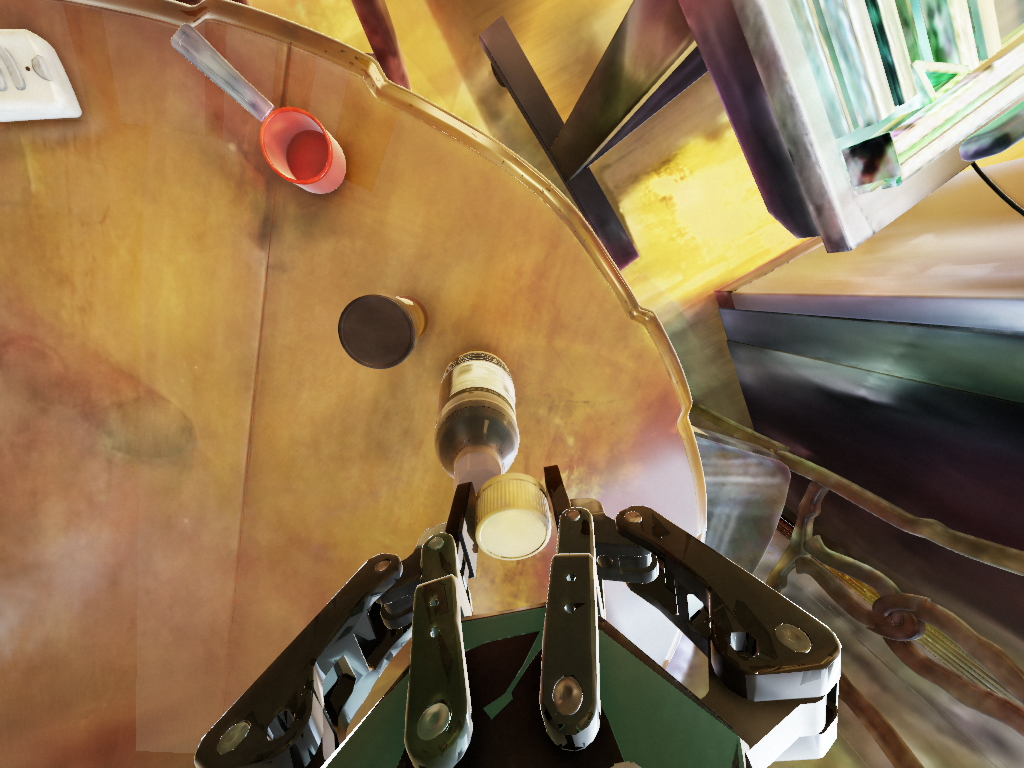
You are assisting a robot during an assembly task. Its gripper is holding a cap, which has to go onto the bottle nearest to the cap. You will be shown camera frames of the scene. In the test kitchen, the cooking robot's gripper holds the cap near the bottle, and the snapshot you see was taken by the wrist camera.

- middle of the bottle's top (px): (480, 490)
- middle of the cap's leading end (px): (511, 500)
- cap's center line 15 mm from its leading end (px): (513, 526)
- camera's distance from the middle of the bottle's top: 17.9 cm
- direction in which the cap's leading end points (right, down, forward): [-0.06, -0.44, 0.90]
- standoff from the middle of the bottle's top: 10.1 mm
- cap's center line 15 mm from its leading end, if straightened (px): (515, 521)
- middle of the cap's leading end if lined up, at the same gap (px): (481, 502)
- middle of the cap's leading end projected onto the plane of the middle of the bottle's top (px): (509, 488)

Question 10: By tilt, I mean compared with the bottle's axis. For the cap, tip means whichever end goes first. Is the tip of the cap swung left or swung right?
It's swung right.

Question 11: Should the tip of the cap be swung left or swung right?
It should be swung left.

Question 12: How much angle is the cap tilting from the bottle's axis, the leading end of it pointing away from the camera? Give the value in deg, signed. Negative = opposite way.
-9.9

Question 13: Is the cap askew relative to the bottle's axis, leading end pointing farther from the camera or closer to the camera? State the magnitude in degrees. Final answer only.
9.9° closer

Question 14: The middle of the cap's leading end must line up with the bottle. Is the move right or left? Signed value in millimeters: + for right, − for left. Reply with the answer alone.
-14.0

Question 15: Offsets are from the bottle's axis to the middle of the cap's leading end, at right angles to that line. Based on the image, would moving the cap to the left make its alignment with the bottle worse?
No
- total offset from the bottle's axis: 14.0 mm
